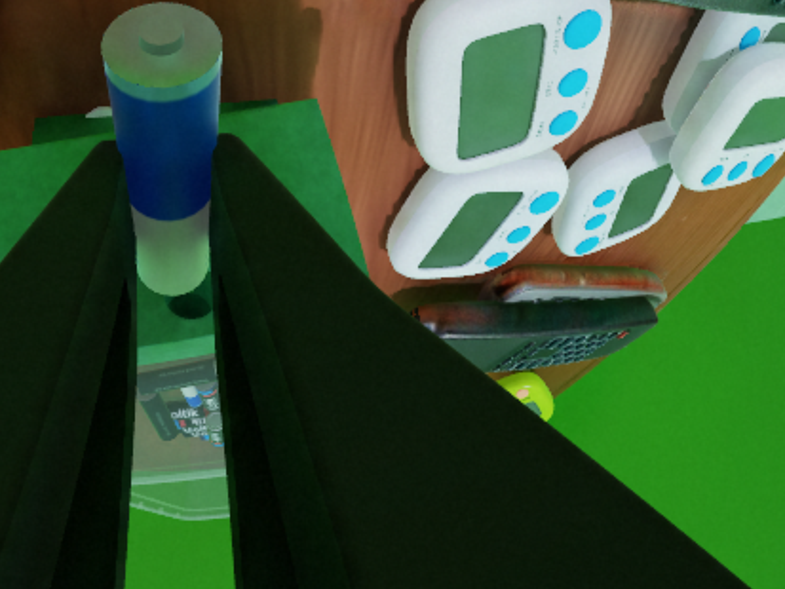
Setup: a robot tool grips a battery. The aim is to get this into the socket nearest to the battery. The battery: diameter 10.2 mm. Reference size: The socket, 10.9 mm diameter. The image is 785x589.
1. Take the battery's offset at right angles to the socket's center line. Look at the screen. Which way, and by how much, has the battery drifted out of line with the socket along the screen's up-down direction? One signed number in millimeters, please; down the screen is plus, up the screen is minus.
+2.7 mm
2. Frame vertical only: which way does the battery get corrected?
Toward the top
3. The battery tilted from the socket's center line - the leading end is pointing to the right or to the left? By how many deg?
right, 0.4°
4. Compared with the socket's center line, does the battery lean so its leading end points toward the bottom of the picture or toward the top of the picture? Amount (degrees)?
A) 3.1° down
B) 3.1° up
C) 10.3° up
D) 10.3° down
D
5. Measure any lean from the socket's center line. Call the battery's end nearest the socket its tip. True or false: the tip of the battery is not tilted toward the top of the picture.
True
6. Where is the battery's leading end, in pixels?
(172, 263)
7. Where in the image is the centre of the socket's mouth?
(191, 291)
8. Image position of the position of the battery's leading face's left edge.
(136, 265)
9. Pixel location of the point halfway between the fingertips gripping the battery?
(169, 180)
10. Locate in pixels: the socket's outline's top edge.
(190, 264)
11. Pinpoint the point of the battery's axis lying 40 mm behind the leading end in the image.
(163, 73)
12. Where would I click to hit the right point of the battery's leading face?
(208, 262)
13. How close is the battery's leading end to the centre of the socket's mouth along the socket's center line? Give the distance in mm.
Unclear when looking along the axis: probably 30 to 43 mm. A side view would settle it.
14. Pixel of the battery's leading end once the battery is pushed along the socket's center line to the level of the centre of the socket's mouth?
(173, 306)
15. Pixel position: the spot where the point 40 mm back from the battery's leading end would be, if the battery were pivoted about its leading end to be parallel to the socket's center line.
(170, 142)
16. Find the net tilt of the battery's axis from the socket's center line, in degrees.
10.3°
